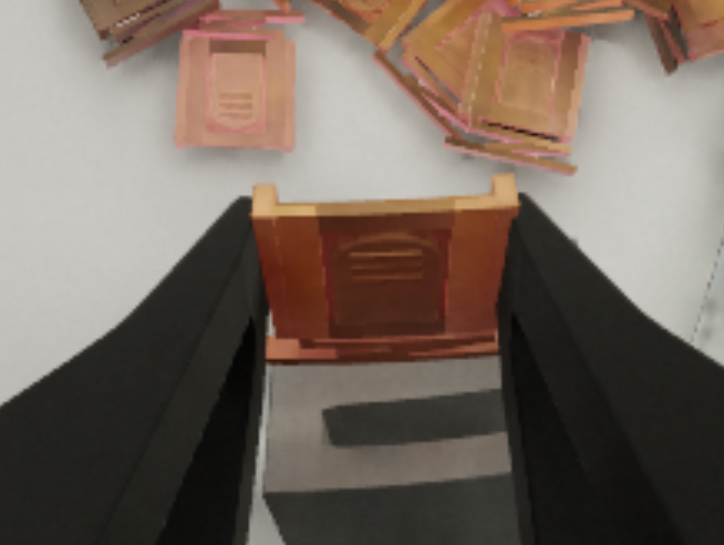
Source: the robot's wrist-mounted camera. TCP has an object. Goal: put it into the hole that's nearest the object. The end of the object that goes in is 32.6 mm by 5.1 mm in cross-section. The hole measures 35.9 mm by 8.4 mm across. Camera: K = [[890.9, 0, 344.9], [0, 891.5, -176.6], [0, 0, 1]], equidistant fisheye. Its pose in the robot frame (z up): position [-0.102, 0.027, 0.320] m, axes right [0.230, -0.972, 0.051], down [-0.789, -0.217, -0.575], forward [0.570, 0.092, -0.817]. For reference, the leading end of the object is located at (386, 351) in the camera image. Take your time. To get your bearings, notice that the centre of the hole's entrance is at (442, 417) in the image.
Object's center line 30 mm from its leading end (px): (385, 229)
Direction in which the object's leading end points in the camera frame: [0.04, 0.88, 0.47]
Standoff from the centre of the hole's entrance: 16.0 mm
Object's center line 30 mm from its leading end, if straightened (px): (360, 199)
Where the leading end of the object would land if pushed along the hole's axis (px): (397, 411)
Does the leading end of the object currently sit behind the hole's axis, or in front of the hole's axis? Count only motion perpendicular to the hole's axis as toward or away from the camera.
Behind
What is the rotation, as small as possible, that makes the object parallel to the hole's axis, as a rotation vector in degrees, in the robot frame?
[-7, 8, 2]
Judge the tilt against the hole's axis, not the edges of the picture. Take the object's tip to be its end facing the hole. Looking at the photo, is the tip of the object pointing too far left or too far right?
It's pointing too far left.
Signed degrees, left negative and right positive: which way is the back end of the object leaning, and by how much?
+5°
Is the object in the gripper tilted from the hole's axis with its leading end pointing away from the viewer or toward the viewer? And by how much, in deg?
Away, 10°
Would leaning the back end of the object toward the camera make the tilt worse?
Yes
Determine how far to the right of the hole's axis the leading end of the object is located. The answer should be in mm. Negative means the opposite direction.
-6.4
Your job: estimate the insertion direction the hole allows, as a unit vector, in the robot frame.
[-0.53, -0.30, -0.79]
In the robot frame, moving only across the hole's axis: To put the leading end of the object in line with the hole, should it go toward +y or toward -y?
-y
